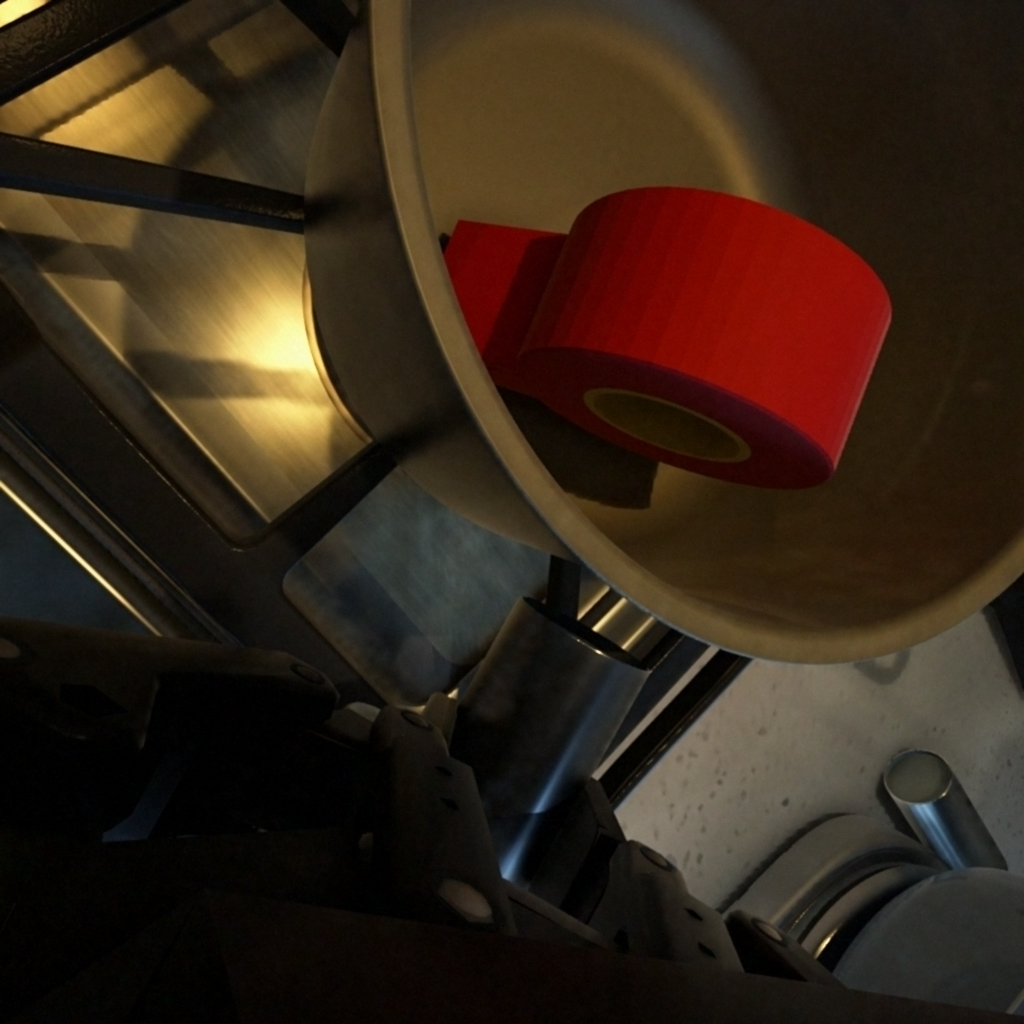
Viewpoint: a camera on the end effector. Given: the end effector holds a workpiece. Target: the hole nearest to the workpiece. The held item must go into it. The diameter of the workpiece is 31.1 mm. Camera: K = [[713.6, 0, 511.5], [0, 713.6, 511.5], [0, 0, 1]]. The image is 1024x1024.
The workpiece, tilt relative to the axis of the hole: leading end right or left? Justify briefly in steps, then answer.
Leading end at (584, 632)
30 mm back along its center line: (514, 756)
If it were straight, that would be at (530, 768)
The difference has a component of 19.7 px left
At about 4.85 px/mm, that's 19.7 / 4.85 = 4.1 mm
Its tail end leans asin(4.1 / 30) = 8° that way, so its leading end points right
Final answer: right
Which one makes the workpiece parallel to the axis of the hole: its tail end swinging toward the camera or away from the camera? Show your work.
Leading end at (584, 632)
30 mm back along its center line: (514, 756)
If it were straight, that would be at (530, 768)
The difference has a component of 2.1 px away from the camera
At about 1.15 px/mm, that's 2.1 / 1.15 = 1.8 mm
Its tail end leans asin(1.8 / 30) = 3° that way, so its leading end points toward the camera
Final answer: toward
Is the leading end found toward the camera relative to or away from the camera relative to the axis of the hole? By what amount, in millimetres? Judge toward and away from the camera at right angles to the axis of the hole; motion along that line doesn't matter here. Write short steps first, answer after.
Leading end at (584, 632), hole at (664, 427)
Gap along the axis ≈ 49.1 mm
Pushed straight in, it lands at (668, 418)
Its miss has a component of 9.7 px toward the camera
Scale that way ≈ 1.22 px/mm
Offset = 9.7 / 1.22 = 8.0 mm
Final answer: toward, 8.0 mm
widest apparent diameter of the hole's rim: 155 px
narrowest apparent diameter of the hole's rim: 40 px
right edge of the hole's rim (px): (738, 454)
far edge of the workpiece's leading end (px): (587, 626)
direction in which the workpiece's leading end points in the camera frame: [0.49, -0.87, -0.01]
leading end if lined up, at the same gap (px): (584, 630)
